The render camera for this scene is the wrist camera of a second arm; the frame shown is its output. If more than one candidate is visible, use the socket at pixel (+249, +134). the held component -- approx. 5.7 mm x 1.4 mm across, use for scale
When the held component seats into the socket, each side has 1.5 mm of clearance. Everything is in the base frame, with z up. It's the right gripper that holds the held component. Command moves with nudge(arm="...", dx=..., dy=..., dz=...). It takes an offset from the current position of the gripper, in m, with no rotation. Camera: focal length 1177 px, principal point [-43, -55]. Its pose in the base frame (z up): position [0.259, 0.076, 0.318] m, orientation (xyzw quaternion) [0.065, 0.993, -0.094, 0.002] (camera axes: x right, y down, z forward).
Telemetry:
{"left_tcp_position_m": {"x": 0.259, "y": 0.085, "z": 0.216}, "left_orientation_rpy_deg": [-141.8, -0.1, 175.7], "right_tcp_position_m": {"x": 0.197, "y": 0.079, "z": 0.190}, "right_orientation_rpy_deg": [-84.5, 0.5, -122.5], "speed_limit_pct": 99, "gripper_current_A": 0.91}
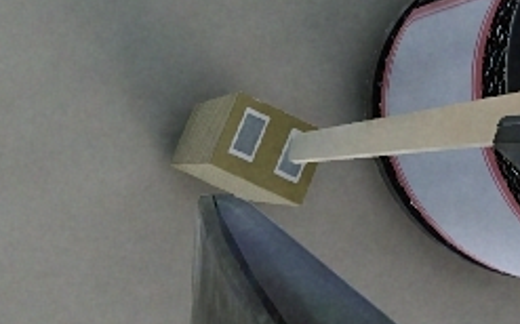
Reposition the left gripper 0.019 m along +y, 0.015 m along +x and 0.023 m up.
nudge(arm="left", dx=0.015, dy=0.019, dz=0.023)
